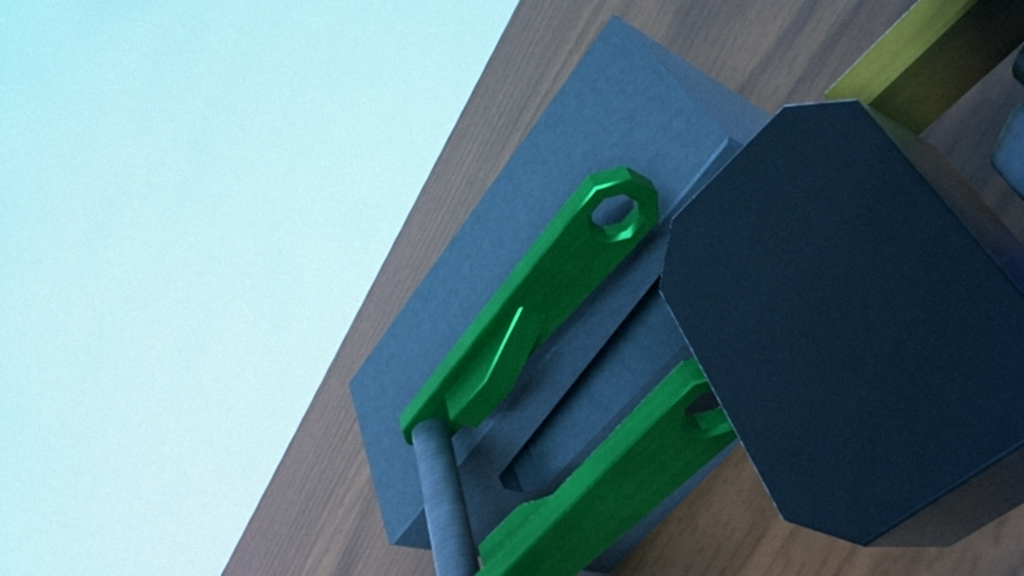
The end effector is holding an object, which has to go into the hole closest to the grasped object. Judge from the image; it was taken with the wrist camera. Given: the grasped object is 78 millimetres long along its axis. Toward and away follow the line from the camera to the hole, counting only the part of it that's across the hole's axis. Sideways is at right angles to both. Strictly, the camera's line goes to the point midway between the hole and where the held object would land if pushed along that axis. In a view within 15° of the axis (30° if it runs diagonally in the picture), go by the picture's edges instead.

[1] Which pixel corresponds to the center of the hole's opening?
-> (613,379)
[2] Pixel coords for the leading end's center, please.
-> (514,313)
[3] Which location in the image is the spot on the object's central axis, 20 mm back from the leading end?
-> (542,398)
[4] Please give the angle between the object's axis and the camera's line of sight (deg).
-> 45.0
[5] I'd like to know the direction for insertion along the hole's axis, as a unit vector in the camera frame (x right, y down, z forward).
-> [-0.31, -0.63, 0.71]
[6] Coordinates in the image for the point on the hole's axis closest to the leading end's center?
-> (621,393)
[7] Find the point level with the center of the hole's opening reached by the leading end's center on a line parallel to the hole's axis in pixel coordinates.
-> (507,298)
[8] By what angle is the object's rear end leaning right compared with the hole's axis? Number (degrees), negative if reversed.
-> -5.1
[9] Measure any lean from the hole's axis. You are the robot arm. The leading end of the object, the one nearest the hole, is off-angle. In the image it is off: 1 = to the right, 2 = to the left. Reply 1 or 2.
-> 1
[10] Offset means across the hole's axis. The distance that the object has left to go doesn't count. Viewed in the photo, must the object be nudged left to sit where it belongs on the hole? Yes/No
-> No
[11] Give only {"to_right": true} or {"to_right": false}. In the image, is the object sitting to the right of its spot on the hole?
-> {"to_right": false}
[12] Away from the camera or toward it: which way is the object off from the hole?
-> toward
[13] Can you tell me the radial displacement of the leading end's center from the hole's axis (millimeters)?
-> 36
